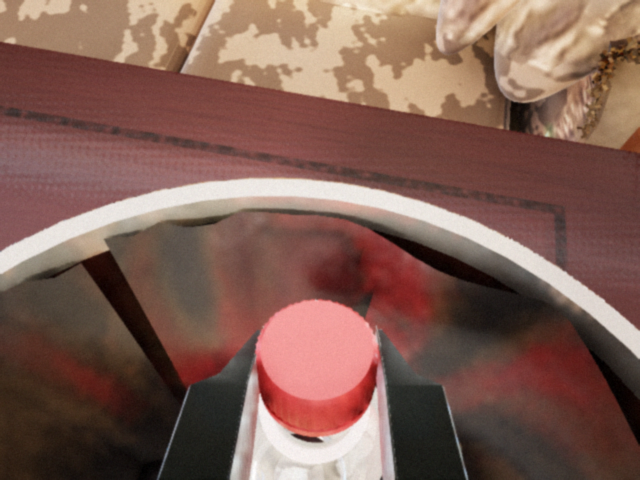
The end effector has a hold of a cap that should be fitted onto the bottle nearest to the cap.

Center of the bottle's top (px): (314, 403)
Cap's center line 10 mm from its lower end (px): (316, 362)
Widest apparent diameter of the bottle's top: 114 px
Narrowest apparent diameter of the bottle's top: 111 px
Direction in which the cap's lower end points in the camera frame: [0.00, 0.65, 0.76]
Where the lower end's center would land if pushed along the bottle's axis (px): (313, 395)

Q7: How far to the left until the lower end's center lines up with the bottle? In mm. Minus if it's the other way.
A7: -0.2

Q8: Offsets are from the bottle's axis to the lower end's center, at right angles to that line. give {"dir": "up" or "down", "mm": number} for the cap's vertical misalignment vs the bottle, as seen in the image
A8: {"dir": "up", "mm": 2.2}

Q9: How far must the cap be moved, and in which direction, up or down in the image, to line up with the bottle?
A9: 2.2 mm down

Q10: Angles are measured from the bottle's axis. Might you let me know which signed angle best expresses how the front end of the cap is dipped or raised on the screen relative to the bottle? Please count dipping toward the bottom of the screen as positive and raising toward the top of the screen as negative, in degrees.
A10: +12°

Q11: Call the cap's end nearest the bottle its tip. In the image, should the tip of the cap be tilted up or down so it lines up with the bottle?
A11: up
